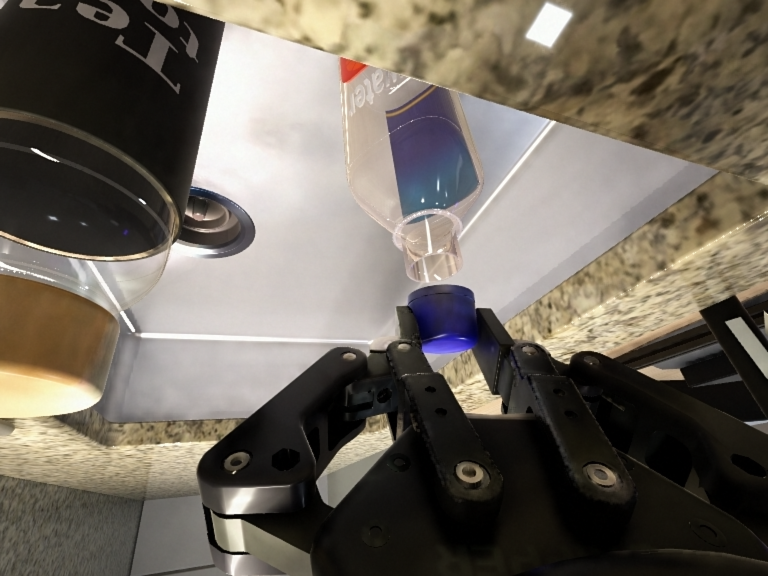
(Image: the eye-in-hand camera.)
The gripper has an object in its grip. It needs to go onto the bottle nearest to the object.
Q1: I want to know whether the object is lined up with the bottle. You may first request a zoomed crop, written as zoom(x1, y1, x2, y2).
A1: zoom(390, 210, 530, 350)
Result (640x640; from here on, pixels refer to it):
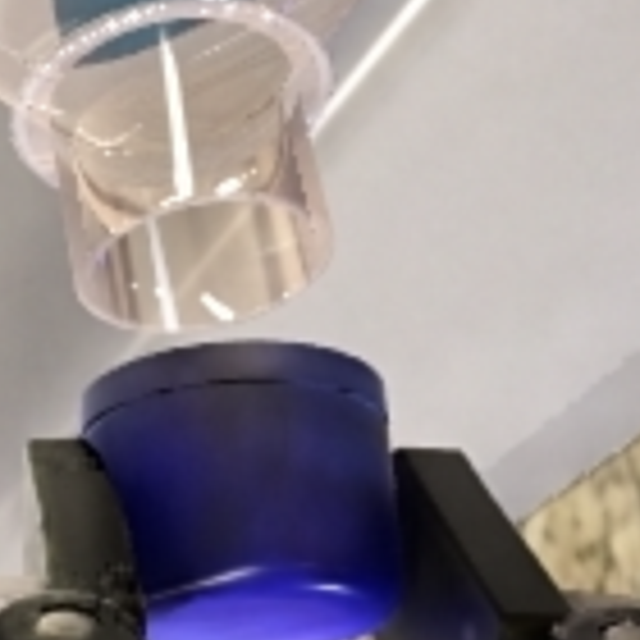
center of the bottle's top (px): [204, 265]
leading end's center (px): [229, 399]
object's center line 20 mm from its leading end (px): [244, 593]
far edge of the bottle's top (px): [217, 328]
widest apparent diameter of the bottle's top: 262 px
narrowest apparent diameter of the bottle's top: 136 px
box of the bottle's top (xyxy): [75, 189, 333, 333]
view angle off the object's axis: 69 deg
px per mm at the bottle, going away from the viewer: 5.4
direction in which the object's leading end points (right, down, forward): [-0.01, -0.92, 0.40]
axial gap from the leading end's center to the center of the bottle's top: 8.2 mm
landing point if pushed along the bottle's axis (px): [215, 330]
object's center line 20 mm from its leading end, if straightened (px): [267, 584]
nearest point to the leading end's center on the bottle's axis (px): [219, 338]
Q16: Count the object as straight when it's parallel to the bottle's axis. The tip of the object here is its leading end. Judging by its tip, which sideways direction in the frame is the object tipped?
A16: Right
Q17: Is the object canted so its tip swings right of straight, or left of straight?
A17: Right
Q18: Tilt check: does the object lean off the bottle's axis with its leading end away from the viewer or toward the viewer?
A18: toward
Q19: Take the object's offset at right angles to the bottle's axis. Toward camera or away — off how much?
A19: 12.9 mm away from the camera.
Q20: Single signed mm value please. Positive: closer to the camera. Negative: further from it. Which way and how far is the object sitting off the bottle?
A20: -12.9
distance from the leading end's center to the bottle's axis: 12.9 mm
